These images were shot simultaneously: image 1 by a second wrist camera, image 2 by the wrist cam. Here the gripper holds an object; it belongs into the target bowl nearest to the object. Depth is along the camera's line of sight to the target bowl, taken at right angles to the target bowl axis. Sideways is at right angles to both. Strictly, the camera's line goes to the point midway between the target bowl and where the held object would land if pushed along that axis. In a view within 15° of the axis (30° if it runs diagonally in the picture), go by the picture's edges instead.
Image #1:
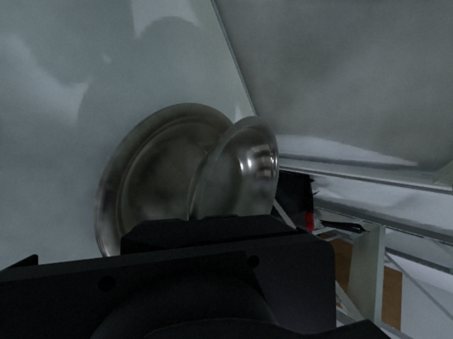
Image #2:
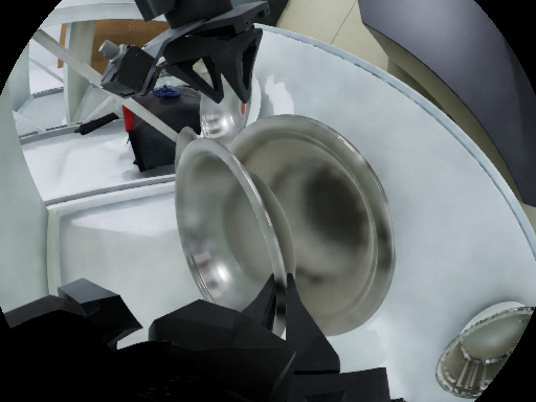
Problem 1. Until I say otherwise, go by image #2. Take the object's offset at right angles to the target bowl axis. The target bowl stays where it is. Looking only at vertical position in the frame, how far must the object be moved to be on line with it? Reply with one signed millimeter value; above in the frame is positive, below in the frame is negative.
-12.0 mm
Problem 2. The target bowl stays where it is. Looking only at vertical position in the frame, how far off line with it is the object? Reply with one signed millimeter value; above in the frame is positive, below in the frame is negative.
+12.0 mm
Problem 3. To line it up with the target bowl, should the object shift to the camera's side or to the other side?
the camera's side
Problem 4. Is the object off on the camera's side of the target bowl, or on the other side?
the other side
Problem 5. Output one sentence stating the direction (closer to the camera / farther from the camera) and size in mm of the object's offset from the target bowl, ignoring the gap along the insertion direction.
The object is 26.1 mm farther from the camera.
